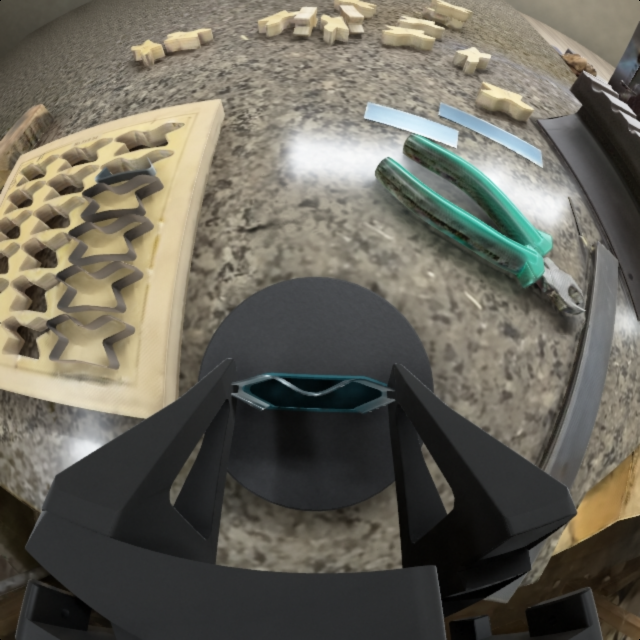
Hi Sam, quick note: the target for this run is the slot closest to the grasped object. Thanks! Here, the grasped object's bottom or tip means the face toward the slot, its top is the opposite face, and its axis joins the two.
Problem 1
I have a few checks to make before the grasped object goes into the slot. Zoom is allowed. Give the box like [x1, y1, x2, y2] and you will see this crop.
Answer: [140, 240, 440, 540]
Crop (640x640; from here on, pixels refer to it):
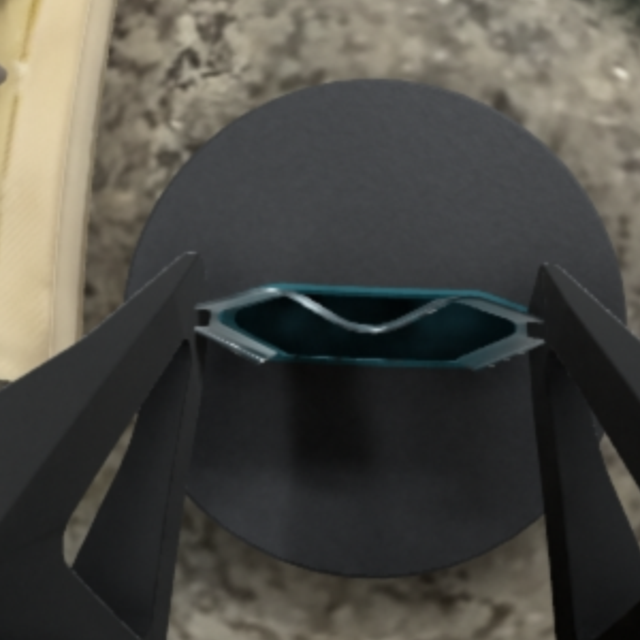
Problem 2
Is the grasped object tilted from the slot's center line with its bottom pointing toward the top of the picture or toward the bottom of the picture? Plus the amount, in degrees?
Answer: up, 3°
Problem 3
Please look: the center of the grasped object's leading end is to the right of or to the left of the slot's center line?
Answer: left
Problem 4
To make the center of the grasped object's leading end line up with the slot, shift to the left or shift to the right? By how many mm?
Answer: right, 1.5 mm
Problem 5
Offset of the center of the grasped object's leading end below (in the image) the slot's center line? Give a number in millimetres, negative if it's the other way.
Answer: 0.3
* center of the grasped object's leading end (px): (367, 327)
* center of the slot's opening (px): (375, 326)
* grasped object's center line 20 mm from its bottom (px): (369, 331)
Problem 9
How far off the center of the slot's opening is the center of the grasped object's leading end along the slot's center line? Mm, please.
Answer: Unclear when looking along the axis: roughly 0 to 5 mm. A side view would help.
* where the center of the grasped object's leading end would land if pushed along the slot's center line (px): (367, 327)
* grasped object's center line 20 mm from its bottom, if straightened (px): (368, 325)
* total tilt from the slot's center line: 3°
